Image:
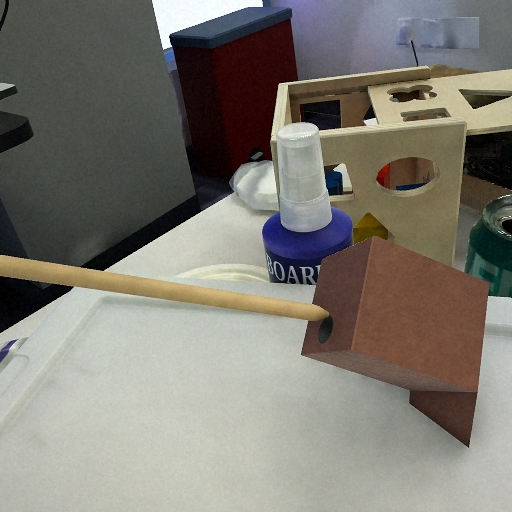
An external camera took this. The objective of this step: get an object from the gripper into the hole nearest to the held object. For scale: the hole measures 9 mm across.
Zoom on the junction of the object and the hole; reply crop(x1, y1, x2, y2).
crop(260, 270, 360, 370)
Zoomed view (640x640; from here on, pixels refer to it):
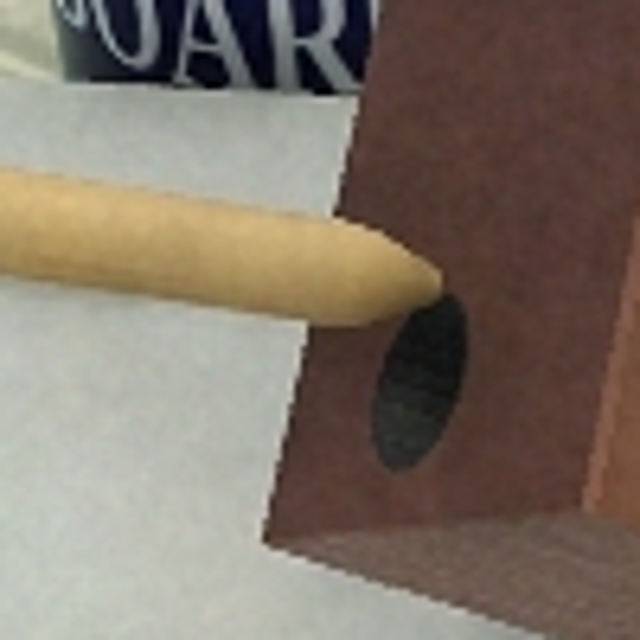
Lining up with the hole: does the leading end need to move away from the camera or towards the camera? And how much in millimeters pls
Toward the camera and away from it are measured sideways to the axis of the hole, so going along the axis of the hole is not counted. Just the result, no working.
Away, 1 mm
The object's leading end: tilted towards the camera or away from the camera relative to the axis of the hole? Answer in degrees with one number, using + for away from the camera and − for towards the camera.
1
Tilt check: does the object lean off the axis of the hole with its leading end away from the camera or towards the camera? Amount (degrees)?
Away, 1 degree
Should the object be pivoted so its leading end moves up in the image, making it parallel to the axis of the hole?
No
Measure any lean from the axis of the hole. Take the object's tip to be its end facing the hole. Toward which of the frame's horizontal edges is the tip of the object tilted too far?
Toward the top edge
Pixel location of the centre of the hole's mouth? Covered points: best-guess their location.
(420, 380)
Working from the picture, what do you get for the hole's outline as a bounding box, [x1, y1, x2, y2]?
[376, 299, 464, 462]
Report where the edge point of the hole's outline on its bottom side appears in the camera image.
(393, 461)
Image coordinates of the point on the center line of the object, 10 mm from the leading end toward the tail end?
(262, 260)
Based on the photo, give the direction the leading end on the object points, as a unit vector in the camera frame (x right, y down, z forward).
[0.94, 0.17, 0.30]
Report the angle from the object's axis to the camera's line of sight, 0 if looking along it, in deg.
64 degrees
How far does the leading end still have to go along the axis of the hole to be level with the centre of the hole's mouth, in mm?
1 mm
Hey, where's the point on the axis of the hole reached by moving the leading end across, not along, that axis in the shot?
(398, 373)
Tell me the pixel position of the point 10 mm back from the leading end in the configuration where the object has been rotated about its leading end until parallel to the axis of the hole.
(269, 228)
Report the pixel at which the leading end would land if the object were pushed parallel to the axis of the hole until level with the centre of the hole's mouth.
(455, 294)
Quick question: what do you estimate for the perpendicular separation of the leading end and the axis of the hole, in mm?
5 mm
